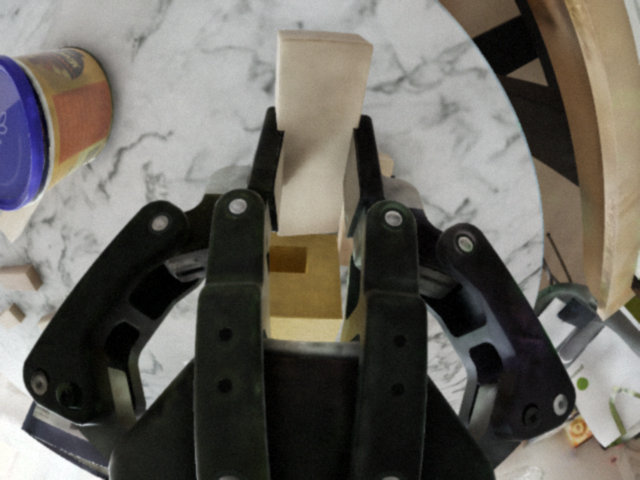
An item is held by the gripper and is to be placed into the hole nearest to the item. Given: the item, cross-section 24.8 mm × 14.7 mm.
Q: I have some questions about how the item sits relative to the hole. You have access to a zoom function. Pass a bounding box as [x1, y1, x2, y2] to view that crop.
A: [120, 0, 490, 370]
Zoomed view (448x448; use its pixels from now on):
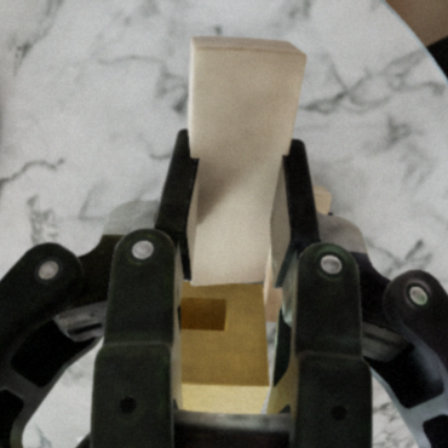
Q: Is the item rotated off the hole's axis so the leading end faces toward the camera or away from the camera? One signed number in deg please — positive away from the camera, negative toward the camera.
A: -0.6
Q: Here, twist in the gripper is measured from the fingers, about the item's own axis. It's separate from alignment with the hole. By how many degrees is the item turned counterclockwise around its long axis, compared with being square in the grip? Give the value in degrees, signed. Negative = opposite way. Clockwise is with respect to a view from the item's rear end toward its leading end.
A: 10.3
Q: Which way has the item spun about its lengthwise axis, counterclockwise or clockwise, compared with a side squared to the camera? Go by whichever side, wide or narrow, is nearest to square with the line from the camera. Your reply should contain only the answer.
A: Counterclockwise
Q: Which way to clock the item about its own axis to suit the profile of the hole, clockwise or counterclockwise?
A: Clockwise
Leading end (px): [224, 268]
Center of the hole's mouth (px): [195, 313]
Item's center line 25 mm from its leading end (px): [229, 211]
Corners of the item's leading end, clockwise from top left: [187, 256], [255, 252], [263, 282], [190, 287]
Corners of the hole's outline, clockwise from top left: [165, 296], [227, 299], [227, 330], [160, 328]
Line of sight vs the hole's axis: 36.1 degrees
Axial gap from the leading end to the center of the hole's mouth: 26 mm
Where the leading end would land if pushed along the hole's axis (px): [221, 312]
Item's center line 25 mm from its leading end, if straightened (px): [229, 212]
